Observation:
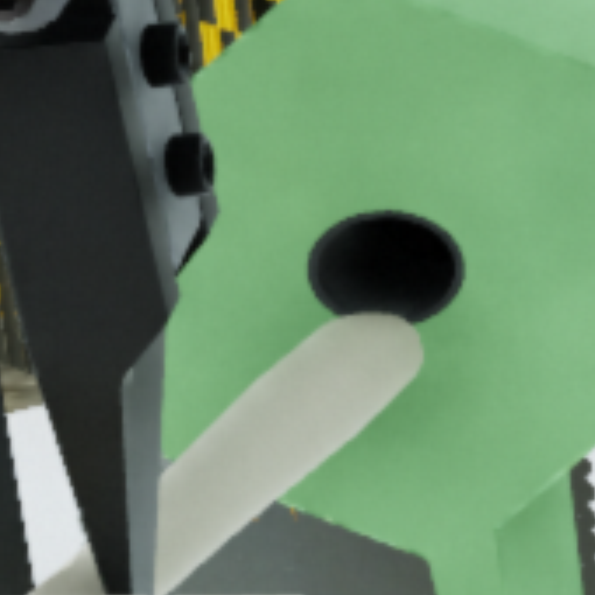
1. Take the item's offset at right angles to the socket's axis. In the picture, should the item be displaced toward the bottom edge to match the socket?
No

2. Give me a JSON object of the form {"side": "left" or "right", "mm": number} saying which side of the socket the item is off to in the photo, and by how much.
{"side": "right", "mm": 0.8}

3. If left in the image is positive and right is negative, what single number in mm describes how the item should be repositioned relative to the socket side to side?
+0.8 mm
